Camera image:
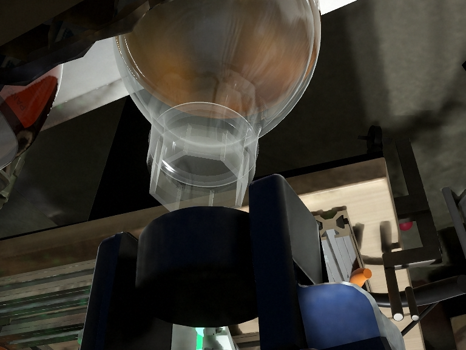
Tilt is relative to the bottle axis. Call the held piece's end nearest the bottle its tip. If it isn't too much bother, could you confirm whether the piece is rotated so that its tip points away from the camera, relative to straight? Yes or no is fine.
No
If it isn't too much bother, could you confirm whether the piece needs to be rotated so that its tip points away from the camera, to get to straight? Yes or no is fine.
Yes
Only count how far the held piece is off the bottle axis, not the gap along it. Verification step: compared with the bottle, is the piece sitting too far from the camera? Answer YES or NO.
NO
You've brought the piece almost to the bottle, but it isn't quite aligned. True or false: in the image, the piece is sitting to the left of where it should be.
False
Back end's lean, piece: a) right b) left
a
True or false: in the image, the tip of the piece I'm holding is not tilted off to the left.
False
